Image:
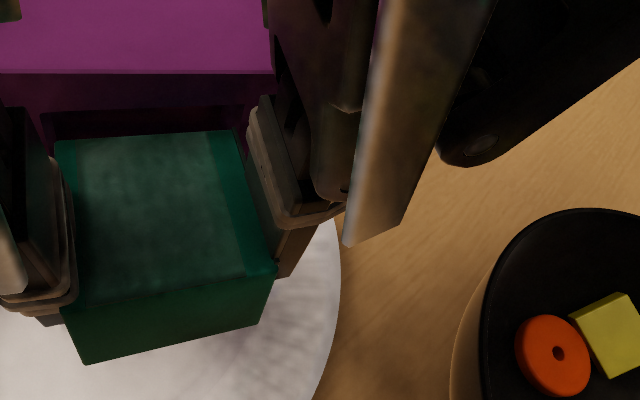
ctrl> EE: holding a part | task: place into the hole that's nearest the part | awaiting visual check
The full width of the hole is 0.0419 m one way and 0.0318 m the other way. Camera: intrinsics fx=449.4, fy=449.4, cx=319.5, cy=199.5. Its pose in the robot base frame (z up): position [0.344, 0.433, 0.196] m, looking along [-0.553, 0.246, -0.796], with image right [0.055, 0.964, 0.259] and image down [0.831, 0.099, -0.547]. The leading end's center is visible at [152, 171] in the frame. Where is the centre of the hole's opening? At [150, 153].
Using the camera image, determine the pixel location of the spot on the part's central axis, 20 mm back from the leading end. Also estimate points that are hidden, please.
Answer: [165, 239]
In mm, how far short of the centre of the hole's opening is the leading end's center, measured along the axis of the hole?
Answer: 3.6 mm
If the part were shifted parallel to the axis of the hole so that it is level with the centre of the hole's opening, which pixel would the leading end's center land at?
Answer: [150, 159]
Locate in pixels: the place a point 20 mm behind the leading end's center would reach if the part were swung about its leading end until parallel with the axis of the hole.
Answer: [165, 242]
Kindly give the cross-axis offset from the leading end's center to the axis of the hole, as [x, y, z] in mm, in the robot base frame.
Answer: [0.0, 0.1, 2.3]
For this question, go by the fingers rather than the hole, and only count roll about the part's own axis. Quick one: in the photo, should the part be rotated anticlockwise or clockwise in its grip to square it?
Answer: It should be rotated anticlockwise in its grip.
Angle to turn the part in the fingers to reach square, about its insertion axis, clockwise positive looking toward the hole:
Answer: -2°
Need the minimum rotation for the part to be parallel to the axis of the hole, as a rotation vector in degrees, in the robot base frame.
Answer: [-1, 4, 0]
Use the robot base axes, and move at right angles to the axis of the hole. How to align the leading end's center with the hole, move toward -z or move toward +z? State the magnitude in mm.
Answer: 2.3 mm +z
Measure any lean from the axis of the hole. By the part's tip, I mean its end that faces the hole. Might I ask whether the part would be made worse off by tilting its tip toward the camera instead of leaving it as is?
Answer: No
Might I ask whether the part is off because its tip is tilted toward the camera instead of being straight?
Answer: No
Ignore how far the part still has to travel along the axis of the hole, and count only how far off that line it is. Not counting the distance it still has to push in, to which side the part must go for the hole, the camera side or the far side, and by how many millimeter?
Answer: To the camera side, 2.3 mm.
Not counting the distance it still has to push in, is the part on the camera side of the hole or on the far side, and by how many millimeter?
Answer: On the far side, 2.3 mm.
